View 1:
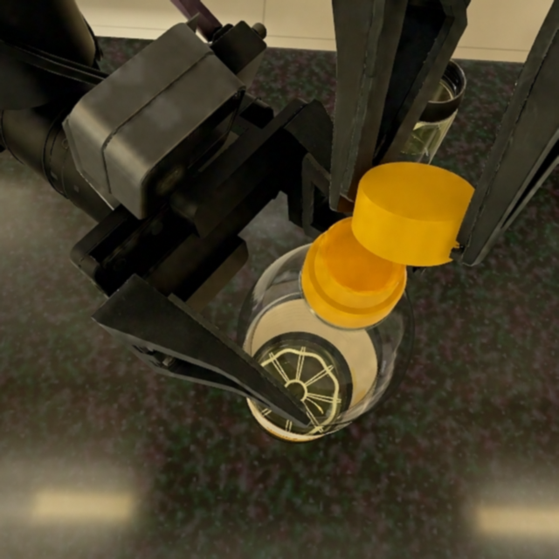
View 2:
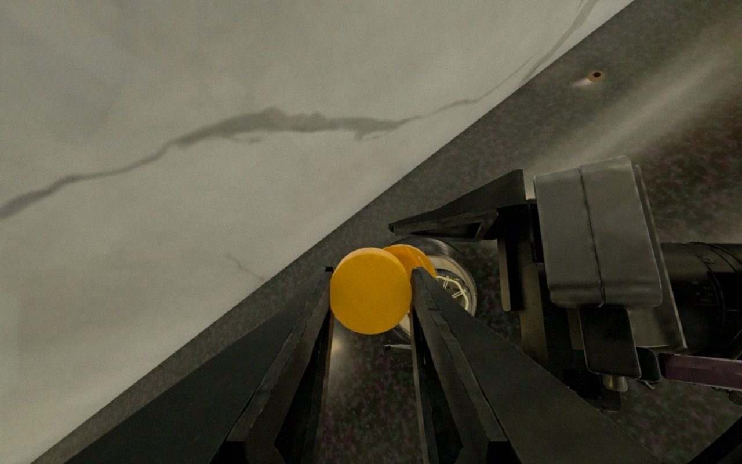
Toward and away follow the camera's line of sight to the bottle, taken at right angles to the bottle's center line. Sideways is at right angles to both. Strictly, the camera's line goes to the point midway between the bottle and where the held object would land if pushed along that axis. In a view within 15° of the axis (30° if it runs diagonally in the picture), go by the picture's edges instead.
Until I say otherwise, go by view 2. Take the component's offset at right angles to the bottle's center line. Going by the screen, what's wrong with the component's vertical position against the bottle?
It's low
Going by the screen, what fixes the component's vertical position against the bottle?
Bring it higher
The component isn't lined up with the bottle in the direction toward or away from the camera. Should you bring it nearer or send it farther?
Nearer
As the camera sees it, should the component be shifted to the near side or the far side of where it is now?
the near side
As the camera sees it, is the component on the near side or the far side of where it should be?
the far side
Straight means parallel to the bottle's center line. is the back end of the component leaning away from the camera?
no
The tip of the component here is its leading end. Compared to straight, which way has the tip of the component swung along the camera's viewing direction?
Away from the camera
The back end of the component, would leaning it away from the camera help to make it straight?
Yes
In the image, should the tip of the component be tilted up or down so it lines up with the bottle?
down
